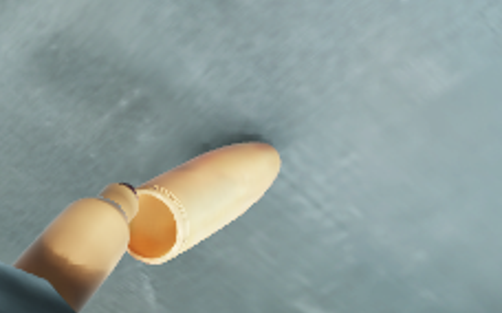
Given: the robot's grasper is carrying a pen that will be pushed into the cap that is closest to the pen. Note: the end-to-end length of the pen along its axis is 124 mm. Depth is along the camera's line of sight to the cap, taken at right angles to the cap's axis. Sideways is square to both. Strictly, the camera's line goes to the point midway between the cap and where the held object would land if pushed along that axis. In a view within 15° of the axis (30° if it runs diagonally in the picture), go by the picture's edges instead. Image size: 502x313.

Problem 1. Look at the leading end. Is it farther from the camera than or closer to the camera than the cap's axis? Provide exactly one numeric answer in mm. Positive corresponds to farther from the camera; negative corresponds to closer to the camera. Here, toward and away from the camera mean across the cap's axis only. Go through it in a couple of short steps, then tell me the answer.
Leading end at (130, 187), cap at (147, 226)
Gap along the axis ≈ 7.9 mm
Pushed straight in, it lands at (153, 176)
Its miss has a component of 29.6 px closer to the camera
Scale that way ≈ 5.21 px/mm
Offset = 29.6 / 5.21 = 5.7 mm
Final answer: -5.7
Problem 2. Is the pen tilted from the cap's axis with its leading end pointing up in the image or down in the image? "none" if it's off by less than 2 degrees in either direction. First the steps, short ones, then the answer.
Leading end at (130, 187)
20 mm back along its center line: (78, 250)
If it were straight, that would be at (64, 220)
The difference has a component of 33.0 px down in the image
At about 6.99 px/mm, that's 33.0 / 6.99 = 4.7 mm
Its tail end leans asin(4.7 / 20) = 14° that way, so its leading end points up in the image
Final answer: Up
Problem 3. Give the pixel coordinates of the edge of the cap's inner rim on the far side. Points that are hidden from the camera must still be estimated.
(121, 239)
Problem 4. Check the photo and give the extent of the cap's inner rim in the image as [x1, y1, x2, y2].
[117, 194, 177, 259]
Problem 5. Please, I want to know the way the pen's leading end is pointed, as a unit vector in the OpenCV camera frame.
[0.43, -0.47, 0.77]
